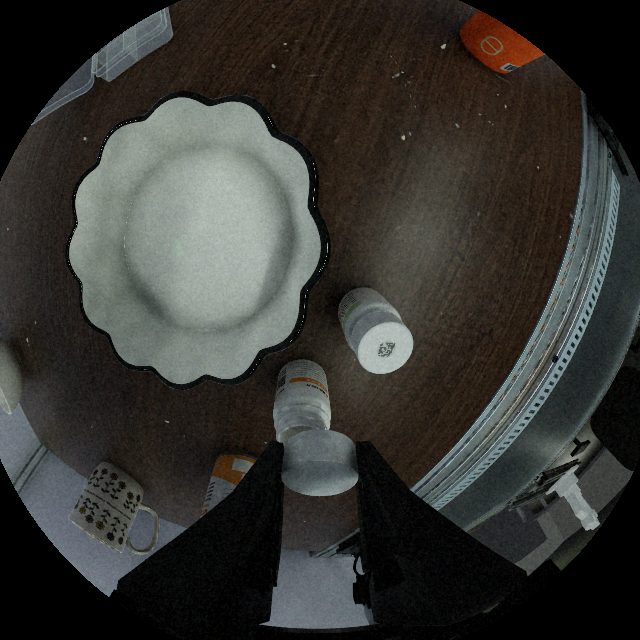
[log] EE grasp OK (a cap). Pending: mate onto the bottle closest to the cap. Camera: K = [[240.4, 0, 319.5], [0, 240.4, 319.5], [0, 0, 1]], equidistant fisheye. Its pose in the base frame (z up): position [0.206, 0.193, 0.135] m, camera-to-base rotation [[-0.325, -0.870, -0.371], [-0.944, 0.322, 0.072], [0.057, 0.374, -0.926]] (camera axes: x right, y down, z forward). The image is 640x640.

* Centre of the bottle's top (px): x=302, y=440
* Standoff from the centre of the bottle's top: 16.8 mm
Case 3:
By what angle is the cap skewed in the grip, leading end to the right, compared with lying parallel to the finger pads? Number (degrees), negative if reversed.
1
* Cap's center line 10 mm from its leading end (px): x=319, y=470
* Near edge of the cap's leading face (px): x=320, y=428
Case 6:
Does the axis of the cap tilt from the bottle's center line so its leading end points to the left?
No
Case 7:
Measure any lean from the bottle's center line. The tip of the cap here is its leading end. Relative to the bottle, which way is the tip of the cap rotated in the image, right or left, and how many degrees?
Right, 3 degrees
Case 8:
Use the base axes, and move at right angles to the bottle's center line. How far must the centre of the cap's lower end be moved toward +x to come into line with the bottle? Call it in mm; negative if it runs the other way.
-9.5
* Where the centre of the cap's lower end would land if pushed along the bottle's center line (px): x=317, y=423
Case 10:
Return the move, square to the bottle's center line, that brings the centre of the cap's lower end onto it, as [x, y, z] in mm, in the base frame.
[-9.5, 11.7, 0.0]
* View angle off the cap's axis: 54°
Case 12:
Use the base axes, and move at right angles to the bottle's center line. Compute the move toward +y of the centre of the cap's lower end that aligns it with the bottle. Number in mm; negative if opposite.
11.7
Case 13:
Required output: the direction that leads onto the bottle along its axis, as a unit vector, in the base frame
[0.00, 0.00, -1.00]
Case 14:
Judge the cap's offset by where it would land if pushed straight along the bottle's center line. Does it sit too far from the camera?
No.
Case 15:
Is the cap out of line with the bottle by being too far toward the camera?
Yes
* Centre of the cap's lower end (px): x=319, y=451
